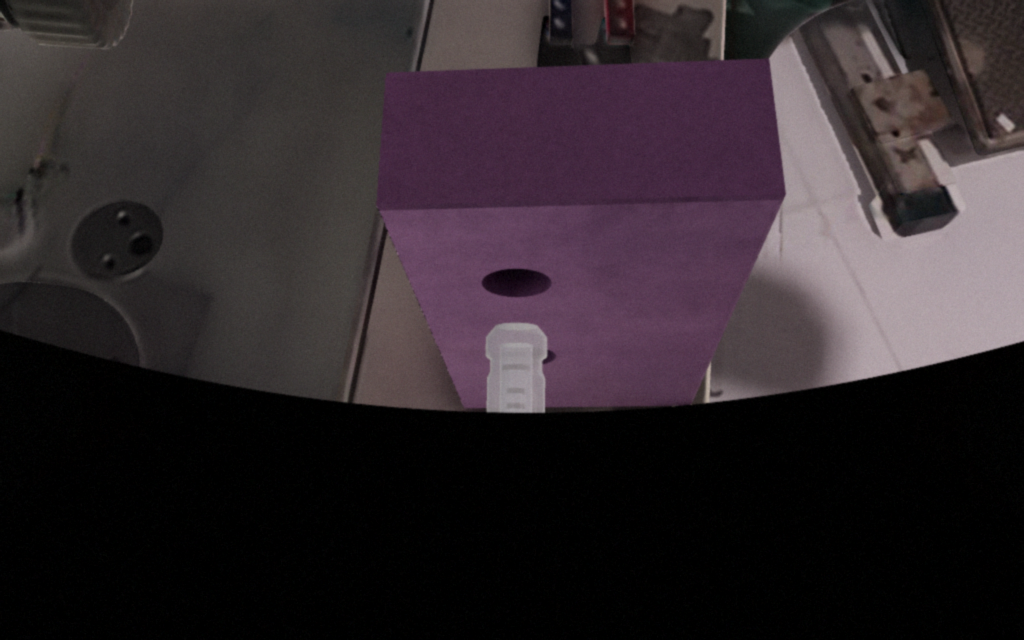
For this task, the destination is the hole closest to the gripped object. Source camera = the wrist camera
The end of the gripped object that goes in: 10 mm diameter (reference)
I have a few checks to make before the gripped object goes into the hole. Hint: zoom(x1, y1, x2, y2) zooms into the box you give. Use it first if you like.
zoom(410, 190, 660, 440)
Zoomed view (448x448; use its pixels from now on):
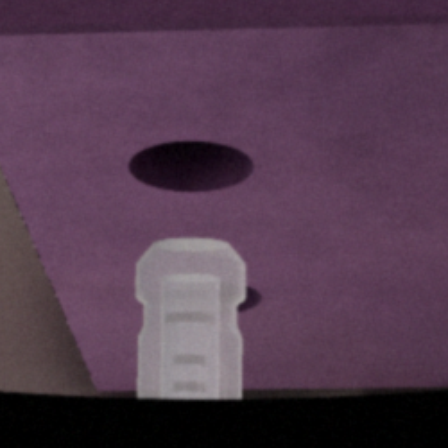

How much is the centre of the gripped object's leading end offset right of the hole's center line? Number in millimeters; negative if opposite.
0.1

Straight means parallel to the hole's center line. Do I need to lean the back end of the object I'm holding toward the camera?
Yes.

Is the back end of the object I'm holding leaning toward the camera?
No.

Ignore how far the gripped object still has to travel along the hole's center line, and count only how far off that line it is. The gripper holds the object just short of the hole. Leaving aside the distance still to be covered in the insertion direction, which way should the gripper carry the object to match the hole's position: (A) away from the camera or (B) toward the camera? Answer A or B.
A

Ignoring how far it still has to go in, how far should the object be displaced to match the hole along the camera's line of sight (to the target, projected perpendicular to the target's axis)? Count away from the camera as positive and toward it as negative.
+6.3 mm
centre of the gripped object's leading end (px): [191, 244]
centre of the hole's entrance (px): [191, 167]
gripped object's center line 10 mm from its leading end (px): [190, 354]
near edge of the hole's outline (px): [191, 140]
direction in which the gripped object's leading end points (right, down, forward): [0.01, -0.98, 0.18]
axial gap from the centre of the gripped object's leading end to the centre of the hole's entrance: 10.5 mm
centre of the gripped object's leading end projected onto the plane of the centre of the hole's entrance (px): [191, 140]
